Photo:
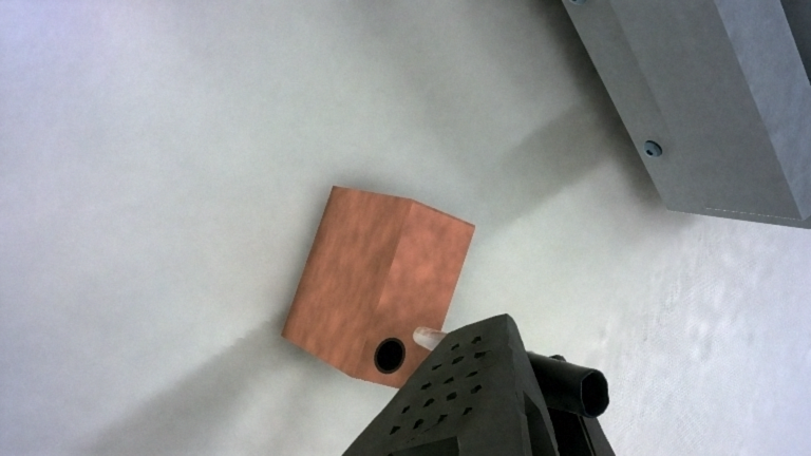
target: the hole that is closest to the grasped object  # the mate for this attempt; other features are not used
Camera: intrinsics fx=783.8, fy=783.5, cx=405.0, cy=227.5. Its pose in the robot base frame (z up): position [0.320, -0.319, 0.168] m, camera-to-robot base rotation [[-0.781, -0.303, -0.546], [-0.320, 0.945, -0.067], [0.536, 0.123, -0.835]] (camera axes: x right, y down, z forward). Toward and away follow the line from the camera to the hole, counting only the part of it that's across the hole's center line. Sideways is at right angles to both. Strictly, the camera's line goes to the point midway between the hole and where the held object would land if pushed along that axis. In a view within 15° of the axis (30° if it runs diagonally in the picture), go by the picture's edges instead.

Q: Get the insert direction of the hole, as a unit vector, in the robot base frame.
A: [0.00, 0.00, -1.00]

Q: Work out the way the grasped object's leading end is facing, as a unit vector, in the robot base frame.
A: [0.03, 0.08, -1.00]

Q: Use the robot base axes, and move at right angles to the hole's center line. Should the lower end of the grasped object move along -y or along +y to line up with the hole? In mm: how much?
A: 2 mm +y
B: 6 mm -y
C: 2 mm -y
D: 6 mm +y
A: D

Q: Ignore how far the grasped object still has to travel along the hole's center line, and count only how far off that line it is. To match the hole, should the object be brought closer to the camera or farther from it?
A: Farther

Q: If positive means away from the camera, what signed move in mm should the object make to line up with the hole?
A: +3 mm

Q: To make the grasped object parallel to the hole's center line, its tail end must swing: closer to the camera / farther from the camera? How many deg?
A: closer, 1°

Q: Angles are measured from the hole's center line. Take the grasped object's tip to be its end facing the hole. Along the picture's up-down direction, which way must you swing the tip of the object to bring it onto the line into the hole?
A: Upward

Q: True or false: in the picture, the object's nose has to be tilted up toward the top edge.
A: True

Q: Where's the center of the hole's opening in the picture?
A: [390, 355]

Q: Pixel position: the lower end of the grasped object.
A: [418, 334]

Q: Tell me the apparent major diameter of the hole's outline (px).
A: 31 px

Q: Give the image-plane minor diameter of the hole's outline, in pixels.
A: 24 px

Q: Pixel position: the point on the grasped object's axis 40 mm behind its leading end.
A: [575, 380]

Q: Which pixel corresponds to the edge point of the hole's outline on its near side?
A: [378, 350]

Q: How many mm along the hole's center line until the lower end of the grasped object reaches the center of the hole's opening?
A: 10 mm

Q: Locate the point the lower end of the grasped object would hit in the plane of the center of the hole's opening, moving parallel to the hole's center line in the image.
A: [391, 323]

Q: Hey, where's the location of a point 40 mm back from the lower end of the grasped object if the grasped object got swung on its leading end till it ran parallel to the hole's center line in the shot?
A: [564, 397]

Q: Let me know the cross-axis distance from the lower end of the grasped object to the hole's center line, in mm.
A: 7 mm
